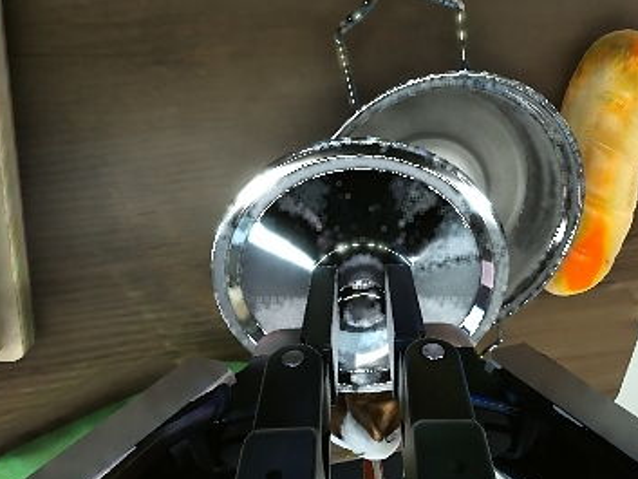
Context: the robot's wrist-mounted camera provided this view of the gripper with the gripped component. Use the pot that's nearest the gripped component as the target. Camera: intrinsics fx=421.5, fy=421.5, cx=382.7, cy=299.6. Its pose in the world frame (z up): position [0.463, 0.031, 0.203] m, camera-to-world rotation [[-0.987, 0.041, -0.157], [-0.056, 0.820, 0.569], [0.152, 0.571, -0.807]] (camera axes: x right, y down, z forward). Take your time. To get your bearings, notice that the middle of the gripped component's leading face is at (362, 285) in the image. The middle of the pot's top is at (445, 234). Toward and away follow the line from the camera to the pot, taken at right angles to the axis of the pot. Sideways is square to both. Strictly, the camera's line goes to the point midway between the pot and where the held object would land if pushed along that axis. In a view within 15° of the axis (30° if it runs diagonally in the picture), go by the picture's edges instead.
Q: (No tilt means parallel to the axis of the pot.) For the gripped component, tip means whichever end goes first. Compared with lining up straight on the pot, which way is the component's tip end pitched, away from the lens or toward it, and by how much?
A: Away from the lens, 2°

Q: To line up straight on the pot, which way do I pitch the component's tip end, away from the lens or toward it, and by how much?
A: Toward the lens, 2°

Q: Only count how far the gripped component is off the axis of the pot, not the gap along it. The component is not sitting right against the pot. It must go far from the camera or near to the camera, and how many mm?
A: Near to the camera, by 2.8 mm.

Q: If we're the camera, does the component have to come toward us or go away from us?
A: toward us

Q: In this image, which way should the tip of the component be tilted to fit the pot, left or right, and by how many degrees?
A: Left, 5 degrees

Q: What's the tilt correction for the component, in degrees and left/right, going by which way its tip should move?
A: 5° left

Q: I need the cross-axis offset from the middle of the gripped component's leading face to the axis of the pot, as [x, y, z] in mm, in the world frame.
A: [-29.0, -15.5, 0.0]

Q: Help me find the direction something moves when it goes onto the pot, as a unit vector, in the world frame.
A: [0.00, 0.00, -1.00]

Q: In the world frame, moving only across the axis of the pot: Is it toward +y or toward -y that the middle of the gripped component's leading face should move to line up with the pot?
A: -y

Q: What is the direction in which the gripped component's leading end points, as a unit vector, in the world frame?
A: [-0.09, 0.00, -1.00]

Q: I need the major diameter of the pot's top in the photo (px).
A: 302

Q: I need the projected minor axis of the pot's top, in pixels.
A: 255

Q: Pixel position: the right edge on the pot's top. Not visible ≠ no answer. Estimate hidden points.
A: (586, 178)

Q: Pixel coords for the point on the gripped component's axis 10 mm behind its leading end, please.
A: (363, 302)

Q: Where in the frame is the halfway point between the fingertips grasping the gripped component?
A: (363, 291)

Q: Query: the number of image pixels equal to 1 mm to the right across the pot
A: 2.9

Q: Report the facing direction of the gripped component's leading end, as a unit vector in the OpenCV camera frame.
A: [-0.06, -0.57, 0.82]

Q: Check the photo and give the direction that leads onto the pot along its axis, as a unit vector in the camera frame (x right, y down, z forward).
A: [-0.15, -0.57, 0.81]

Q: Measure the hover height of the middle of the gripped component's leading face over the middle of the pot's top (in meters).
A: 0.0068

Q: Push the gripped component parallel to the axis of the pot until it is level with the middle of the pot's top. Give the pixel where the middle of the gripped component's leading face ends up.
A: (360, 275)

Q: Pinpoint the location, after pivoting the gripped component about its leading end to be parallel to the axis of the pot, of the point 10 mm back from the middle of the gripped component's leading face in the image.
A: (366, 302)

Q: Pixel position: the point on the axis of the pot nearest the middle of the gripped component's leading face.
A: (451, 243)

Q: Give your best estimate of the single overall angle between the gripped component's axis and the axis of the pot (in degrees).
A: 5
